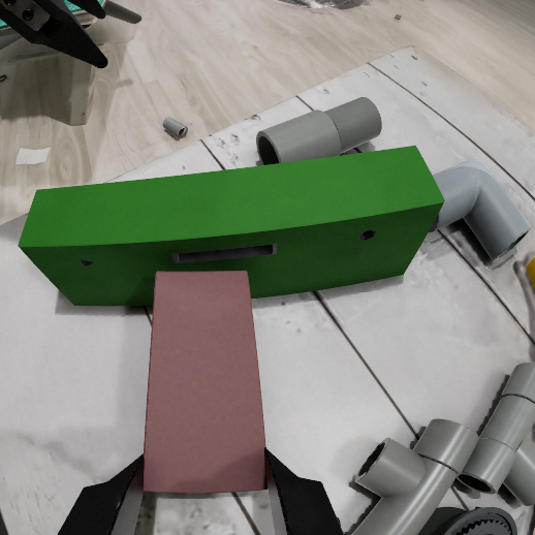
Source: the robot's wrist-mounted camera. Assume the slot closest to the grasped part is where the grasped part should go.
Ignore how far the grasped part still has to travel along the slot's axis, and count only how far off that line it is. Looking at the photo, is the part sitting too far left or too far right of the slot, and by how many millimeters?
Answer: Too far left, 9.3 mm
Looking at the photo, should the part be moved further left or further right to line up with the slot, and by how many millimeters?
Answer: Further right, 9.3 mm
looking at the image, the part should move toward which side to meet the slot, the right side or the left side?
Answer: the right side
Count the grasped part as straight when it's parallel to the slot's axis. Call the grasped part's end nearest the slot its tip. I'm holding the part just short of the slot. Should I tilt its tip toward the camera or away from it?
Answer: Away from the camera.
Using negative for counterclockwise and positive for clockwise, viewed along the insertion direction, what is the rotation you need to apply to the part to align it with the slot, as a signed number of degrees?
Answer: -12°
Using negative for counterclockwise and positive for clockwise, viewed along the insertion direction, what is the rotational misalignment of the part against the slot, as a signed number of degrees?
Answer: +12°
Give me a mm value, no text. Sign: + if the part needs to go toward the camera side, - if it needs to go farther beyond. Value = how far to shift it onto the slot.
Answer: 4.9
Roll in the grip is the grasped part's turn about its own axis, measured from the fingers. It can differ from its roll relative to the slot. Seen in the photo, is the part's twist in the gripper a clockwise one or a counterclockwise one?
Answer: It's a clockwise twist.
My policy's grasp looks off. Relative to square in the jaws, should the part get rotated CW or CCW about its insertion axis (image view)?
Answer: CCW
